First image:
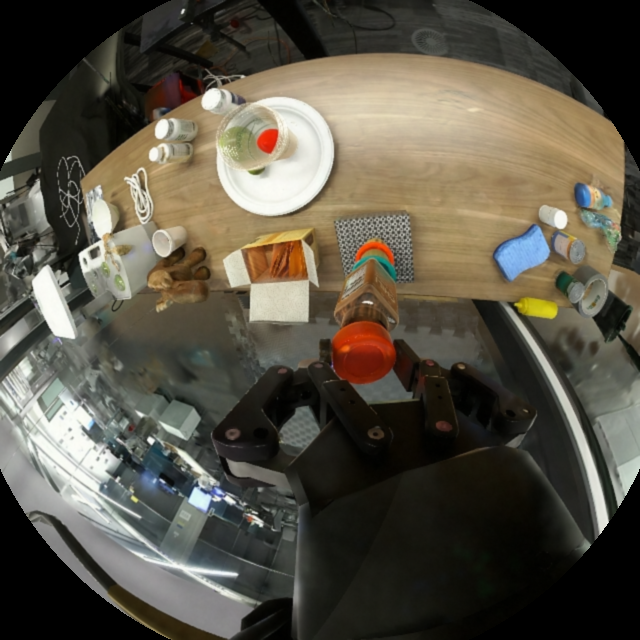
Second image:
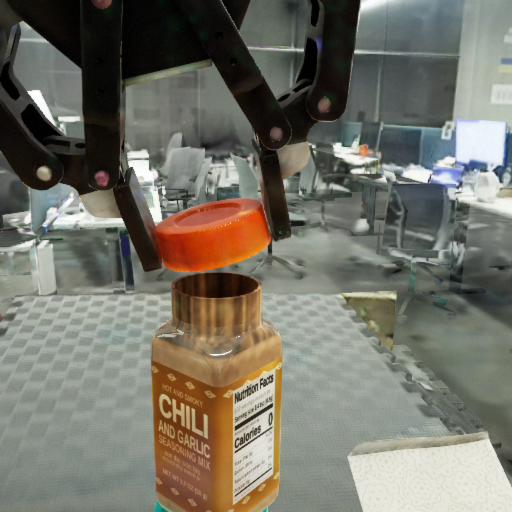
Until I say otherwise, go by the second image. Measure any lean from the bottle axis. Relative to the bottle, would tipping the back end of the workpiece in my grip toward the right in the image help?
Yes

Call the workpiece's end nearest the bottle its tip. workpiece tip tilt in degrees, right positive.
13

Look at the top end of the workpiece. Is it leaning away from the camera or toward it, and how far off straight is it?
Toward the camera, 3 degrees
